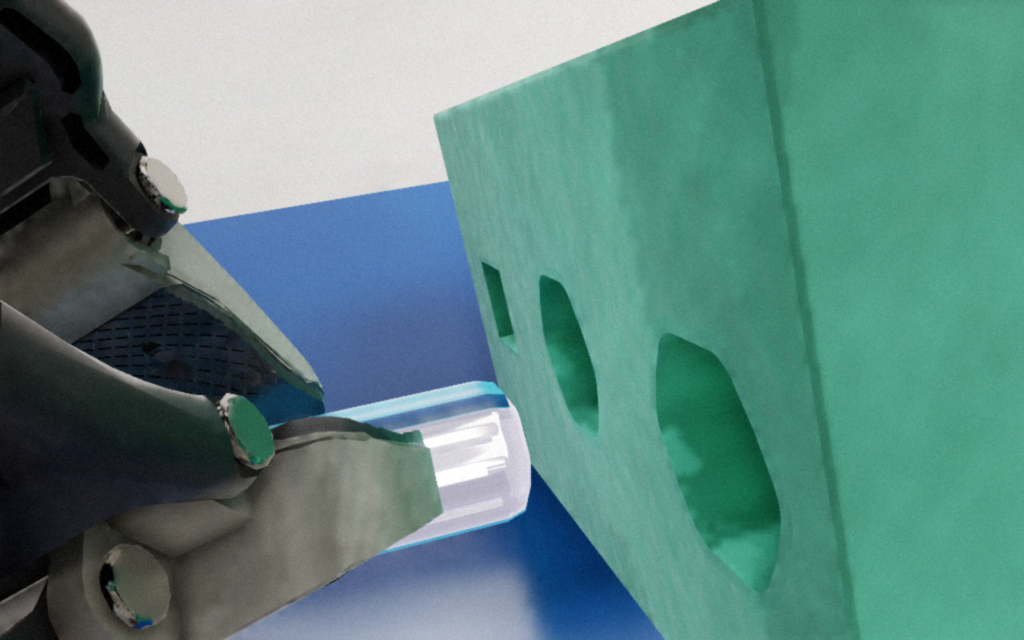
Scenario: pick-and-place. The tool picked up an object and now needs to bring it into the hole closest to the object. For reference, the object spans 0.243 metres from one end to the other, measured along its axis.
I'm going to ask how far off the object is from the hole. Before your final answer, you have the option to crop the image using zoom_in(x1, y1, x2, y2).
zoom_in(330, 60, 870, 600)
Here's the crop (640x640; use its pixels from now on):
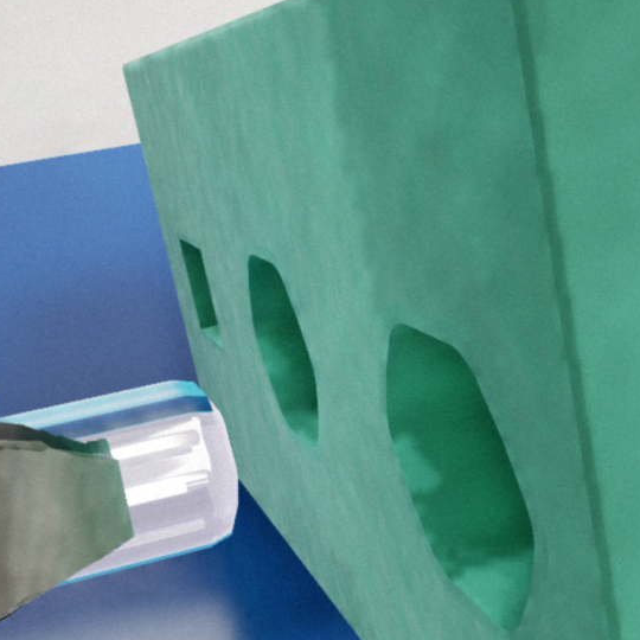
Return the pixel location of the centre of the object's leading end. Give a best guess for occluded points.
(225, 454)
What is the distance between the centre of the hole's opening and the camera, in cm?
14.5 cm
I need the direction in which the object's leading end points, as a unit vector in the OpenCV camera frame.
[0.96, -0.20, 0.21]
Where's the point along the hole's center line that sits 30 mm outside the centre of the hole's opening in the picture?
(76, 409)
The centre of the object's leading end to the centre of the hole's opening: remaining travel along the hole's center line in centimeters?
1.2 cm
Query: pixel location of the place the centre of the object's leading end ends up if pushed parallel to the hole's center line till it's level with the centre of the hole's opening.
(307, 428)
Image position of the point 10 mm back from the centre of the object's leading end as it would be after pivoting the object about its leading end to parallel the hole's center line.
(155, 475)
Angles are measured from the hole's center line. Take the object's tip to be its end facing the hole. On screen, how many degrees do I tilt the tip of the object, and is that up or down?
4°, up
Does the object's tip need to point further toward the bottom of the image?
No
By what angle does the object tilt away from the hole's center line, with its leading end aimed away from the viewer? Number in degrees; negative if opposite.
2
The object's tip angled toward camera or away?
away
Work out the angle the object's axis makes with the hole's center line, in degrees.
4°
